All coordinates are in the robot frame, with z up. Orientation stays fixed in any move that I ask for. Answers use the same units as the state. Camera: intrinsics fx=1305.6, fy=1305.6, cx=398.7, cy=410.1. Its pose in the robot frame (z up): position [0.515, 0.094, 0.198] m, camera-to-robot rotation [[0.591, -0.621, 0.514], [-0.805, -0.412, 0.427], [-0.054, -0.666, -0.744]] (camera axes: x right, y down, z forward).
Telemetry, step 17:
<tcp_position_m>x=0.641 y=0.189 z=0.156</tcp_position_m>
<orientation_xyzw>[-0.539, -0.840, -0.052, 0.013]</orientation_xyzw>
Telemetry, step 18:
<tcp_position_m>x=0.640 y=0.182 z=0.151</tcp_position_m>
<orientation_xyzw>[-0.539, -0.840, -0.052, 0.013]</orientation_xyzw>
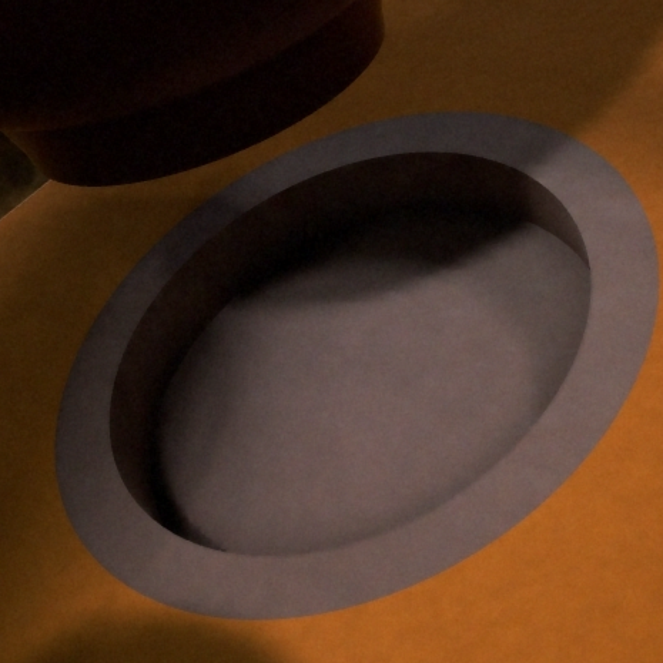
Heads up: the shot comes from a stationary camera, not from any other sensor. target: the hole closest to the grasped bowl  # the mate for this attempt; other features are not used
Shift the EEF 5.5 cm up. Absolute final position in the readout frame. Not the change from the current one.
x=0.640 y=0.182 z=0.206
